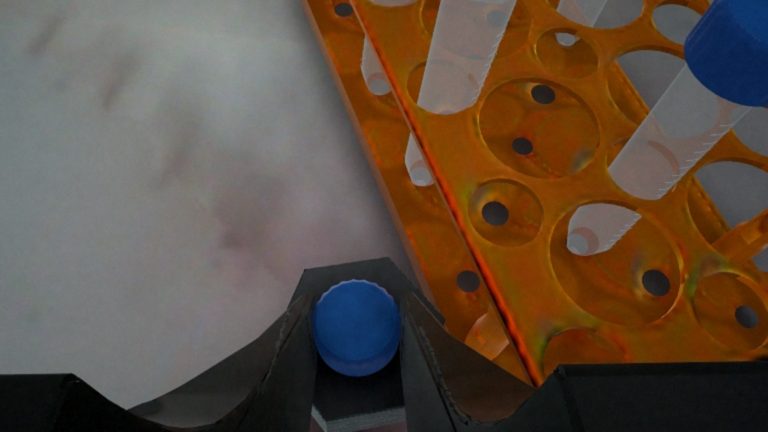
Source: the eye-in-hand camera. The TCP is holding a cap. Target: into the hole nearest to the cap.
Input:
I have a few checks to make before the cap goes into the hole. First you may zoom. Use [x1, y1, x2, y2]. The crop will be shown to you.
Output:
[270, 230, 460, 420]
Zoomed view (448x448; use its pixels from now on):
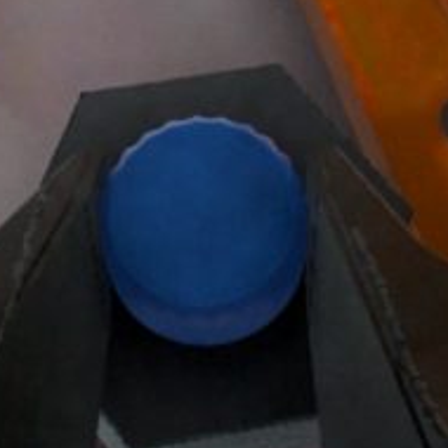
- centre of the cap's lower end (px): [206, 243]
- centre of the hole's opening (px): [210, 243]
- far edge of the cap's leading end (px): [215, 148]
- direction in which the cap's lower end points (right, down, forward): [-0.01, 0.43, 0.90]
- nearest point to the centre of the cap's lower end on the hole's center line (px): [211, 236]
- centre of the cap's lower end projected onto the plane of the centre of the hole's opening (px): [206, 250]

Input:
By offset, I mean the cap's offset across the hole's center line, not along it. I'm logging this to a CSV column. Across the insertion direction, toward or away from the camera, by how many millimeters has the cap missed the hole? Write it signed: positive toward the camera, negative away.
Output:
0.8

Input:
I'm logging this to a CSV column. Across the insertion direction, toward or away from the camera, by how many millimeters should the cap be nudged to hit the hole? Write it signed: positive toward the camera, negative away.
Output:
-0.8

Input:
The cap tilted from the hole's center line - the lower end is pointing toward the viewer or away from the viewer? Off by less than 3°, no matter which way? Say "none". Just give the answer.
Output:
none

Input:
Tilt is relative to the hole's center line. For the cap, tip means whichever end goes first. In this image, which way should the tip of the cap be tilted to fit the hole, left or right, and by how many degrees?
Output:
Left, 3 degrees
